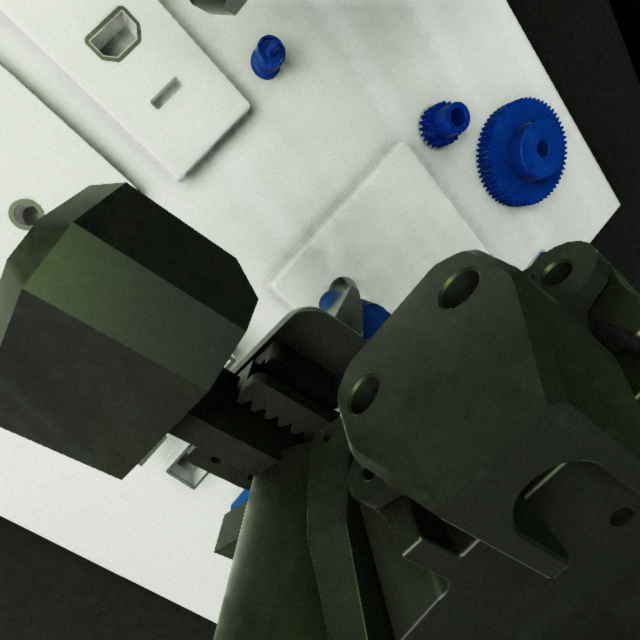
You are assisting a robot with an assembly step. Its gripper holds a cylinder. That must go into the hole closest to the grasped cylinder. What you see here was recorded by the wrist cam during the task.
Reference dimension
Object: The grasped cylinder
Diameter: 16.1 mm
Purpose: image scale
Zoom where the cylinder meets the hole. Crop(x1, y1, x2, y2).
crop(270, 240, 410, 380)
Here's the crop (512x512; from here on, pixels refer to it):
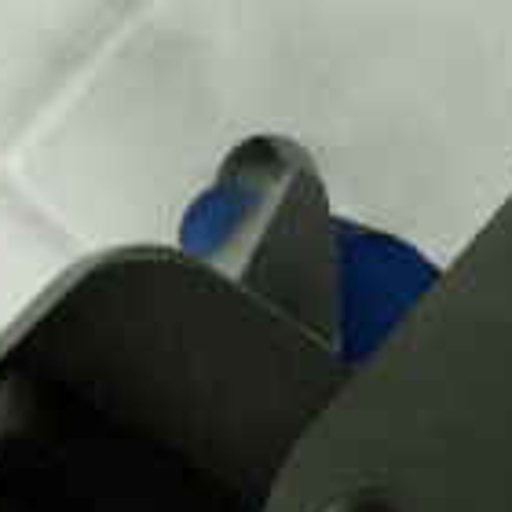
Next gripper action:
Tilt the cylinder's rear end 2° toward the top of the picture, pivoting on its leading end. Shift the cylinder 7.8 mm toward the top of the picture and 5.5 mm further from the camera. Then guide it straight in.
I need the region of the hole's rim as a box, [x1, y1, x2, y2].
[214, 134, 321, 249]
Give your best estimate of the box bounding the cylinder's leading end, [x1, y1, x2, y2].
[177, 181, 283, 292]
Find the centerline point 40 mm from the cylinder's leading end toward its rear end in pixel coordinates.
[342, 290]
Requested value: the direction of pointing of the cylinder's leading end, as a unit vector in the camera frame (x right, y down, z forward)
[-0.30, -0.19, 0.94]
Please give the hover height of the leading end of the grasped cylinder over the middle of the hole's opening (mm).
4.5 mm
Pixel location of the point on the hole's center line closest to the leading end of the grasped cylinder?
[280, 195]
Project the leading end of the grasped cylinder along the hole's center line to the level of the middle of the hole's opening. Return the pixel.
[219, 233]
